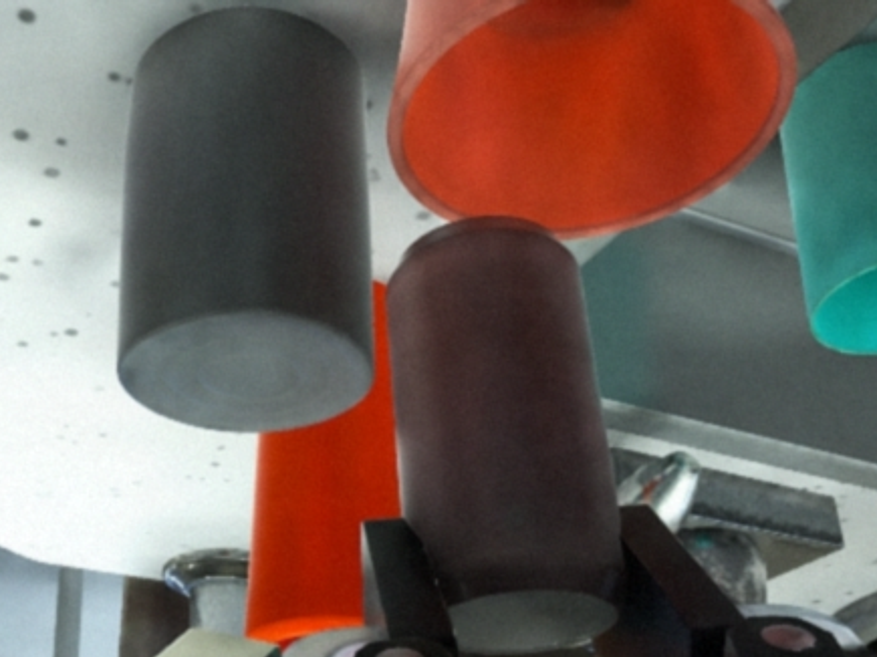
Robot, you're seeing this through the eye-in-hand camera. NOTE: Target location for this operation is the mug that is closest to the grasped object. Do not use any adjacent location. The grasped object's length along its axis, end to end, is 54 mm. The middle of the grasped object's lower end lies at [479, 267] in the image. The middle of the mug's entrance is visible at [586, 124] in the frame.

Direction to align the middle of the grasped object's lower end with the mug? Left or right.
right
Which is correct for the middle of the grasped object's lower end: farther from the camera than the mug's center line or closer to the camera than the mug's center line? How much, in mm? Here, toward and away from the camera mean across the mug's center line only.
0 mm
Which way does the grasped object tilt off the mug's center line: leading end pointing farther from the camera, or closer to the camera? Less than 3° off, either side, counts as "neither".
neither
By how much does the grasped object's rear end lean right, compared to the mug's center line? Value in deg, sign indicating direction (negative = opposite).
1
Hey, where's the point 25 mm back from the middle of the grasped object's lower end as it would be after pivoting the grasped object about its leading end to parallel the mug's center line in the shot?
[493, 422]
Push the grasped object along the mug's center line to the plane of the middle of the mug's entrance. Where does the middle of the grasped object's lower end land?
[468, 146]
